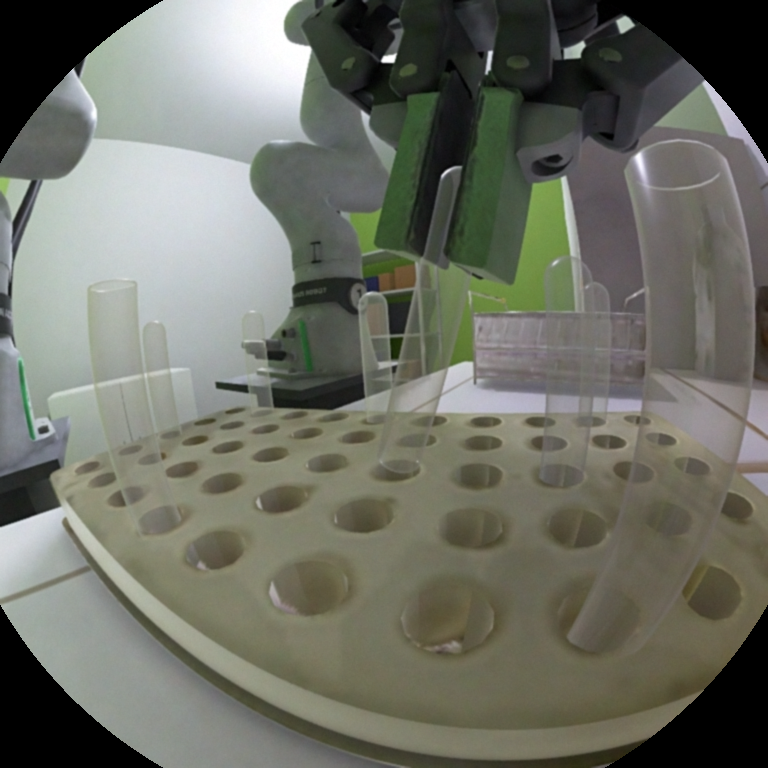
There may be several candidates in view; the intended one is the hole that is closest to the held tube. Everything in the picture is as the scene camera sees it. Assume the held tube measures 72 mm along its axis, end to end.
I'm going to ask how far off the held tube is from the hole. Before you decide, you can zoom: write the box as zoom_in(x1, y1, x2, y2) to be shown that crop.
zoom_in(260, 300, 520, 560)
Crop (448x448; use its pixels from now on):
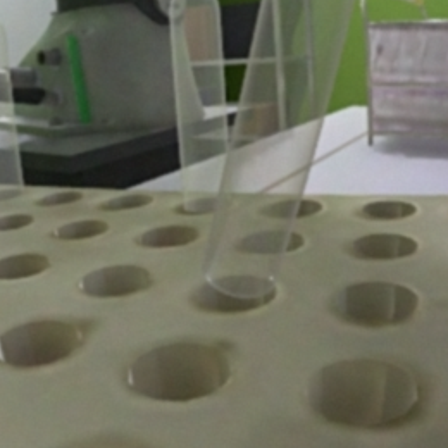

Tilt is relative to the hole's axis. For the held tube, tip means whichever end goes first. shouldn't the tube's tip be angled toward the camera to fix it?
yes

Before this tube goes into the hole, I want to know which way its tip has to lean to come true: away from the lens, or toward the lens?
Toward the lens

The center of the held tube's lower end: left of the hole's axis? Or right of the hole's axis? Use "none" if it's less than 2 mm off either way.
none

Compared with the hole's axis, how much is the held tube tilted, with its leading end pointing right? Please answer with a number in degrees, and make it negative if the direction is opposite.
-15
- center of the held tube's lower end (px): (238, 276)
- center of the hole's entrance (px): (237, 292)
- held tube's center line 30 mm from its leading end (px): (288, 83)
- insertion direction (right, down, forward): [0.07, 0.98, 0.18]
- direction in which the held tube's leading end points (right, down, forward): [-0.20, 0.92, 0.34]
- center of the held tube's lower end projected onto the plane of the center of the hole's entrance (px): (239, 292)
